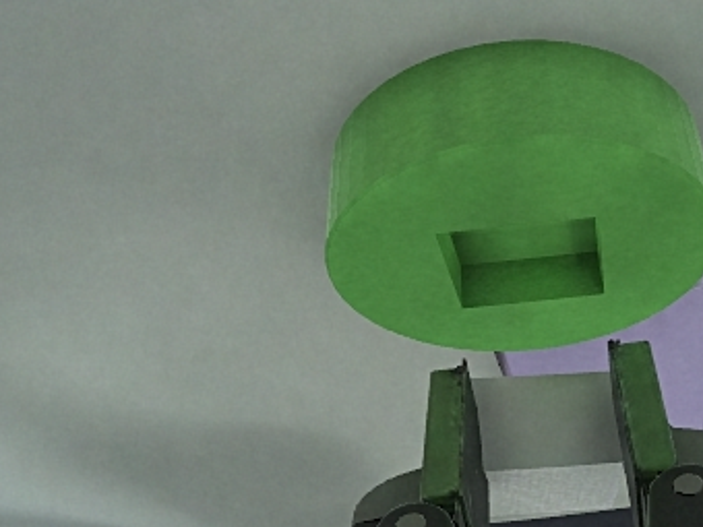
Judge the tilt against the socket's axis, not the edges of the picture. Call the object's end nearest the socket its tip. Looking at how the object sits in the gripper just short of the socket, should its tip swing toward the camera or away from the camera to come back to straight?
Its tip should swing 3° toward the camera.
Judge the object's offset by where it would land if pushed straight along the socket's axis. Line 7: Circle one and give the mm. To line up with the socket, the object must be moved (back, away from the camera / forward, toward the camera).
Forward, toward the camera, 9.3 mm
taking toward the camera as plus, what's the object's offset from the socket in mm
-9.3 mm
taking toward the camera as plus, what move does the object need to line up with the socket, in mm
+9.3 mm
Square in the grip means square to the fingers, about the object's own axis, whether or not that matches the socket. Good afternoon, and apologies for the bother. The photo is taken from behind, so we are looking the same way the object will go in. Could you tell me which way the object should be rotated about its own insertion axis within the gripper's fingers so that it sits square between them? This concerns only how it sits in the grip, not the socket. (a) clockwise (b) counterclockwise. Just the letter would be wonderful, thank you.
b
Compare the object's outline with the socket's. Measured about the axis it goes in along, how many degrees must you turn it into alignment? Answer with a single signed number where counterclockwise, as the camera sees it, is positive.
+8 degrees
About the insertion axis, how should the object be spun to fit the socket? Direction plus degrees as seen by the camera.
CCW 8°
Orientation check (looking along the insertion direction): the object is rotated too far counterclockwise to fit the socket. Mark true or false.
False
